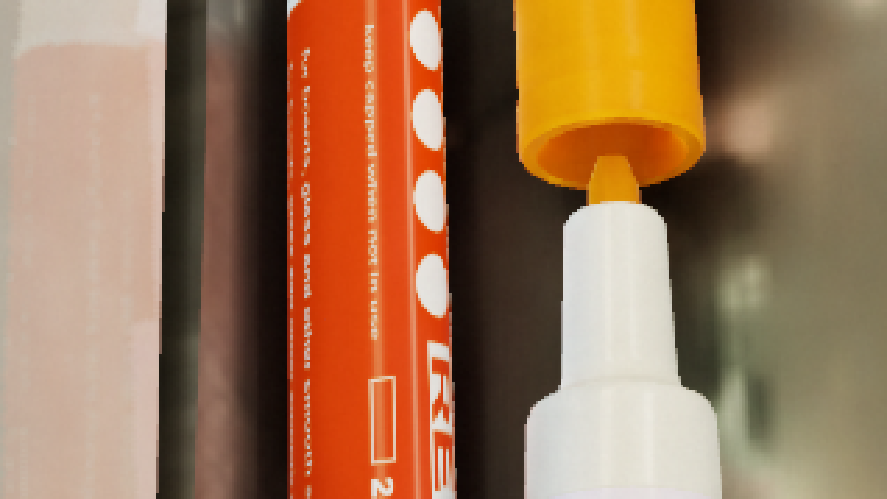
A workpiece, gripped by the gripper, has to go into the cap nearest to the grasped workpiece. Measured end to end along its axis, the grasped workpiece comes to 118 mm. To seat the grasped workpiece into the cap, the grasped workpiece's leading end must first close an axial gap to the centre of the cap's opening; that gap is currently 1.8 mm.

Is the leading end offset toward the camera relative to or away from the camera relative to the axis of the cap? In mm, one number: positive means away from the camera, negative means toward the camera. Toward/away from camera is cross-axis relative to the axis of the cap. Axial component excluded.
-3.4

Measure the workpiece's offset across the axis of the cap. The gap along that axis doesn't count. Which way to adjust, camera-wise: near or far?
Far.
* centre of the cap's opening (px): [612, 154]
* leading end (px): [612, 158]
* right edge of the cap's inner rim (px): [685, 151]
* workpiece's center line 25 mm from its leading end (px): [621, 412]
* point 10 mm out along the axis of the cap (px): [617, 252]
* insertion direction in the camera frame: [-0.04, -0.92, 0.39]
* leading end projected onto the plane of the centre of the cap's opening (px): [611, 140]
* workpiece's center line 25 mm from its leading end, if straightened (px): [625, 417]
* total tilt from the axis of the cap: 3°
